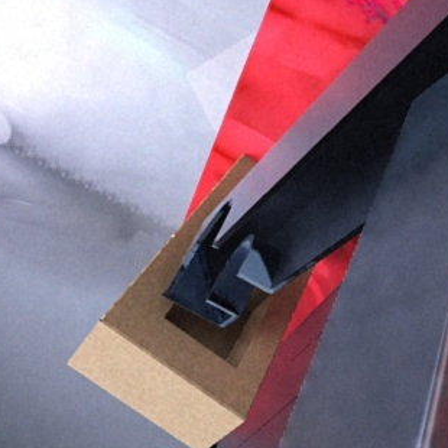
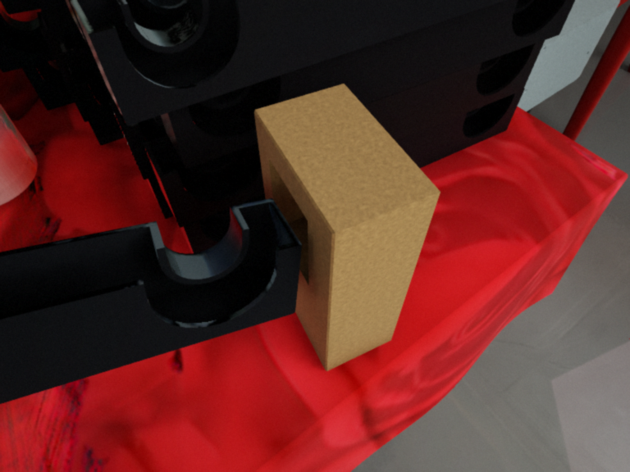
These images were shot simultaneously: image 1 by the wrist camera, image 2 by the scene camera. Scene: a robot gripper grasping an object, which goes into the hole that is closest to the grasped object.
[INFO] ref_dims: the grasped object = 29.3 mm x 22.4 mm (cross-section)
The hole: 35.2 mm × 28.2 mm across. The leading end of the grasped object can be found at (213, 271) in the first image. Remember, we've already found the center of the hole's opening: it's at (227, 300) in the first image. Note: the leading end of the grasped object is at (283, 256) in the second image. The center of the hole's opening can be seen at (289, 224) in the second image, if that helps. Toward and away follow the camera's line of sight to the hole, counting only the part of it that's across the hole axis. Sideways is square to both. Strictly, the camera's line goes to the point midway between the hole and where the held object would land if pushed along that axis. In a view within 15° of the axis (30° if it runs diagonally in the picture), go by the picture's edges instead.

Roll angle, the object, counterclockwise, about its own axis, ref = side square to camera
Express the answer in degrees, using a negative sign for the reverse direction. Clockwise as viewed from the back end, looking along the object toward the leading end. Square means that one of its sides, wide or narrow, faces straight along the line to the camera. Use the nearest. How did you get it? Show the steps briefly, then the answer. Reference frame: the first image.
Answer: Across its leading end, its midline runs from (184, 255) to (241, 287)
Square to the camera, that would run from (191, 246) to (235, 296)
So it's rolled about 21° counterclockwise
So: 21

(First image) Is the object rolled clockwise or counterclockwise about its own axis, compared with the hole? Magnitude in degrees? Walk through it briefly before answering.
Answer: Across its leading end, its midline runs from (184, 255) to (241, 287)
Matched to the hole, that would run from (186, 251) to (239, 291)
So it's rolled about 8° counterclockwise
So: counterclockwise, 8°

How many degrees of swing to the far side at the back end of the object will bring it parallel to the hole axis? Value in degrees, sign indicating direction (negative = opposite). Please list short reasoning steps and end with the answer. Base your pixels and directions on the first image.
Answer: If it were straight, the object would be seen about 37° from end-on
It's seen about 28° from end-on
Its back end leans 37 - 28 = 9° to the near side, so its leading end points to the far side
So: 9

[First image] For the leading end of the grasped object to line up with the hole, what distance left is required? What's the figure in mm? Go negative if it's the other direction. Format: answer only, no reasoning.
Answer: -10.1
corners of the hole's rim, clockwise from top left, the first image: (219, 241), (279, 285), (236, 369), (163, 317)
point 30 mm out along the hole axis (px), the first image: (270, 255)
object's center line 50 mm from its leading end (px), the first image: (282, 210)
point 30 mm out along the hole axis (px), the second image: (200, 258)
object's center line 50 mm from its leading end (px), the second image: (111, 300)
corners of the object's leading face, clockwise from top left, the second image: (272, 198), (302, 244), (295, 313), (269, 265)
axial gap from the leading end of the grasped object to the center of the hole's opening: 6.5 mm
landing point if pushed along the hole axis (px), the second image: (302, 249)
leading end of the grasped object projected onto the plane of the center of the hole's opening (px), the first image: (204, 280)
